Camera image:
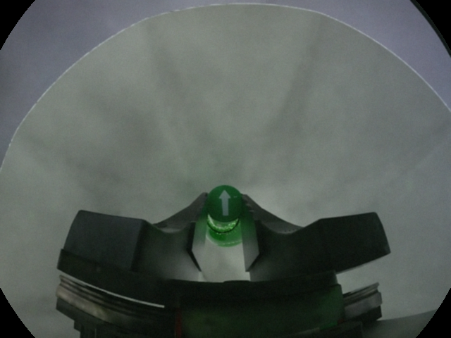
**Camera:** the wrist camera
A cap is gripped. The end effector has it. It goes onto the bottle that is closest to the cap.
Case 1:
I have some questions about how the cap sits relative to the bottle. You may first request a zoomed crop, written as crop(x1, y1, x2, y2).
crop(170, 170, 270, 270)
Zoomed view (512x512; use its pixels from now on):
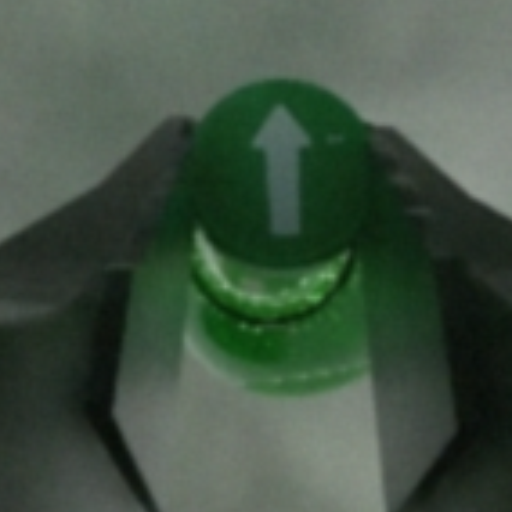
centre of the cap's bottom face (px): (280, 185)
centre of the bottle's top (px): (263, 229)
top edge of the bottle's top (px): (264, 155)
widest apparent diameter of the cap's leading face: 185 px
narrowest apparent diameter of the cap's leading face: 179 px
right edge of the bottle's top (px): (340, 228)
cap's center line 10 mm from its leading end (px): (282, 173)
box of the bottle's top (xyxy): [188, 156, 339, 304]
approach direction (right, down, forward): [0.07, 0.40, 0.92]
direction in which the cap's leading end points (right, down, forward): [-0.03, 0.38, 0.92]
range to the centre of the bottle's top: 14.7 cm
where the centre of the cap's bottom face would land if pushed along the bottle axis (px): (281, 189)
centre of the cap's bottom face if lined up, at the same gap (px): (262, 227)

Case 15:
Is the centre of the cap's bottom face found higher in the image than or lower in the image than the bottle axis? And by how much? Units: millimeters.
higher, 7 mm

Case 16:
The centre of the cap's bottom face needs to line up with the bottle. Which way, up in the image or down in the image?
down

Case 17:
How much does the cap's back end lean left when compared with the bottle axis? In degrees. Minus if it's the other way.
-6
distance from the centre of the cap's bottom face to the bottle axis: 7 mm
